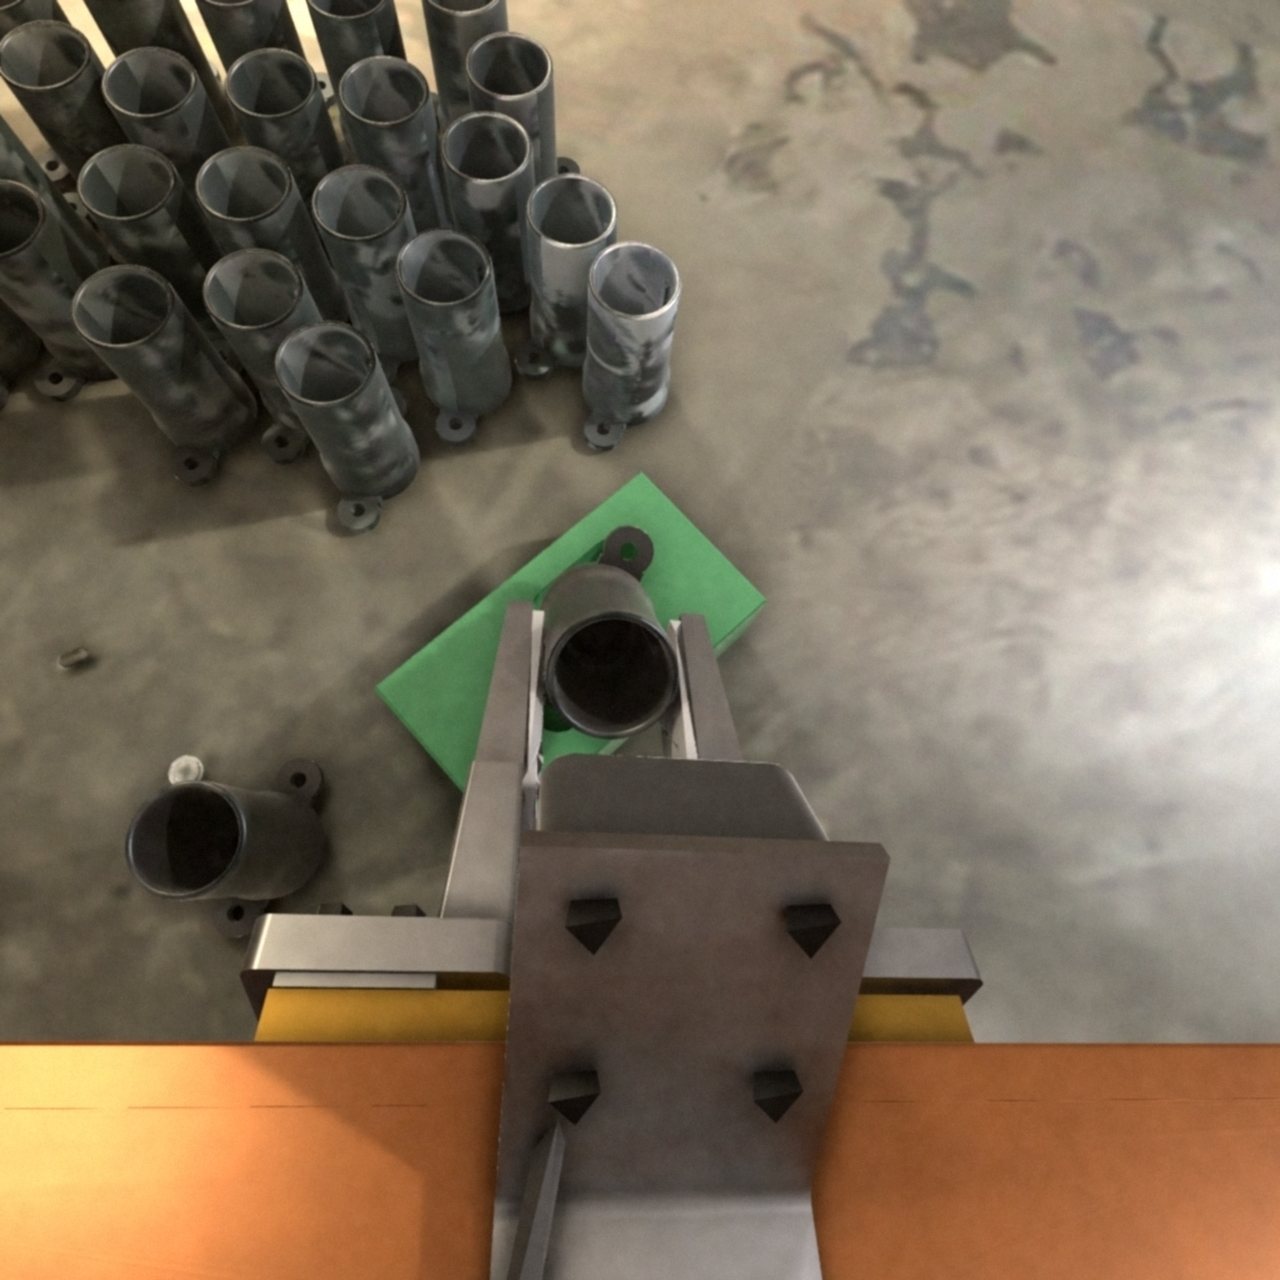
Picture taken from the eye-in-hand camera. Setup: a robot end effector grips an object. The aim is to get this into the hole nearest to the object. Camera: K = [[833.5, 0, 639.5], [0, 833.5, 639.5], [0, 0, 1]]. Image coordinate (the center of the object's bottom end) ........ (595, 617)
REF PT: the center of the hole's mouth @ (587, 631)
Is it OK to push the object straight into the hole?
Not yet. Tilt the object's top 4.0° left and 28.8° away from the camera, pivoting on its leading end. Shift the object 2 mm left. Then slide it straight in.
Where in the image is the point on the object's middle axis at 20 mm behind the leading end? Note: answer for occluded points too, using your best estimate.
(602, 640)
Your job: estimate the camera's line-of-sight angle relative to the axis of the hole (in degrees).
15.9
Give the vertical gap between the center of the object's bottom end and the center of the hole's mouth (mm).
10
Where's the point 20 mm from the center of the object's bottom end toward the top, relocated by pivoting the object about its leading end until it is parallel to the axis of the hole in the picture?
(597, 587)
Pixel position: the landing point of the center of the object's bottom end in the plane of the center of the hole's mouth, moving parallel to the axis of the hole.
(594, 630)
